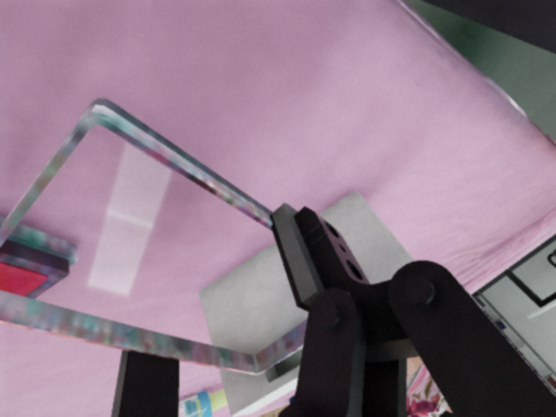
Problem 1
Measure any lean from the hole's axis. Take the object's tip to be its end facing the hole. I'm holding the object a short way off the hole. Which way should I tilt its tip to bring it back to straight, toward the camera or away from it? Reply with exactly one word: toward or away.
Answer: away
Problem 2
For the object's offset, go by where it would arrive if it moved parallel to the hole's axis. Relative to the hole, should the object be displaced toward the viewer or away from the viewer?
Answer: Toward the viewer
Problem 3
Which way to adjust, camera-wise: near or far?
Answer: Near.
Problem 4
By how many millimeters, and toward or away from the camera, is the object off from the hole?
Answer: 3.2 mm away from the camera.
